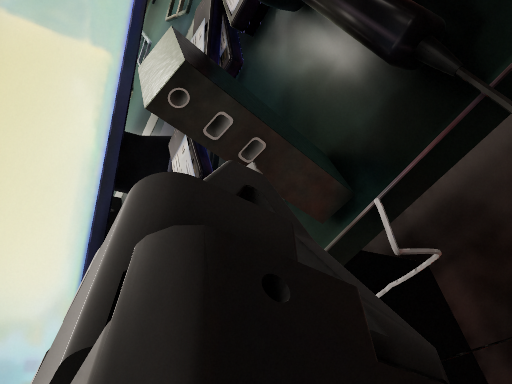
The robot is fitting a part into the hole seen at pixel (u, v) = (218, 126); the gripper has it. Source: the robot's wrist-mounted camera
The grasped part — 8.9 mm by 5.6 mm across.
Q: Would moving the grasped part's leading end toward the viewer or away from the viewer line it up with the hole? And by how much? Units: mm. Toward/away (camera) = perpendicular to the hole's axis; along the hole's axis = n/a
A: 6.7 mm toward
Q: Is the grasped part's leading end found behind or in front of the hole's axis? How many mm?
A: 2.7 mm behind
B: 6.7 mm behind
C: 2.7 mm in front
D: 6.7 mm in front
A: B
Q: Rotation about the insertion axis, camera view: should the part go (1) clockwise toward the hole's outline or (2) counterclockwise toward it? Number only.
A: 2
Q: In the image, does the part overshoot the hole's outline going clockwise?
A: Yes.
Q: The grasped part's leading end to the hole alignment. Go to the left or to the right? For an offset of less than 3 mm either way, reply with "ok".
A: Left
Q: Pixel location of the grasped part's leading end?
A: [247, 166]
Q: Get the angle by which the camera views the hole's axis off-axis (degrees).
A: 32
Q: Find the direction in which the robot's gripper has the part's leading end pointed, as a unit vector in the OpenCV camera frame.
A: [-0.21, -0.67, 0.71]
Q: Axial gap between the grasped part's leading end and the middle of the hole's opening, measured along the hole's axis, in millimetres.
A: 22.5 mm
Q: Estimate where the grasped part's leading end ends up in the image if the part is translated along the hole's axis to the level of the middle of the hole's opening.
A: [232, 135]
